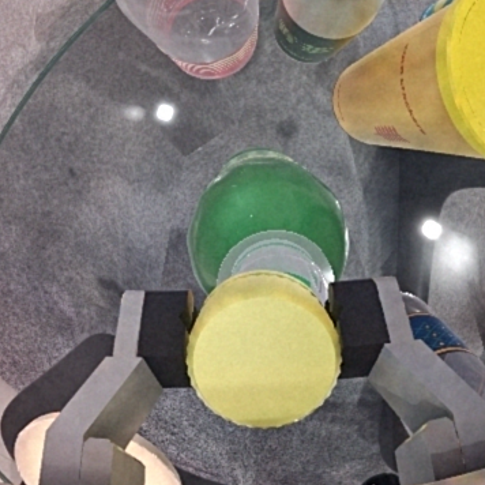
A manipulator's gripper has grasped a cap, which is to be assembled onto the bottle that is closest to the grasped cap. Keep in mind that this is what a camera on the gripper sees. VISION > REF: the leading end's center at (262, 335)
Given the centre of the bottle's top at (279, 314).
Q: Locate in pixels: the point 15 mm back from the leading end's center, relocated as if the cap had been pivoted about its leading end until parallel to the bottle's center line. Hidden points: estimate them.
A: (264, 369)
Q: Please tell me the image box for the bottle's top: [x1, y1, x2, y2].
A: [226, 264, 332, 359]
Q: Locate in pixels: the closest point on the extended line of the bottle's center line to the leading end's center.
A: (281, 322)
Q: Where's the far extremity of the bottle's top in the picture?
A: (284, 359)
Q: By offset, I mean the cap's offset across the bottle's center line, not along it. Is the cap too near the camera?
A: No
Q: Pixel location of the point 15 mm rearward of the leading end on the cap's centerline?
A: (264, 358)
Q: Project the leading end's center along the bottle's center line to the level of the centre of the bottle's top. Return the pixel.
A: (261, 326)
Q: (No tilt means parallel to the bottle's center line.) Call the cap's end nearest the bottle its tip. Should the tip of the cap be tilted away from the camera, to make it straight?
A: No
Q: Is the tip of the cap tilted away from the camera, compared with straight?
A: Yes
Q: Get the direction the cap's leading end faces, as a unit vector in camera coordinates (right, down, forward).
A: [-0.03, 0.00, 1.00]
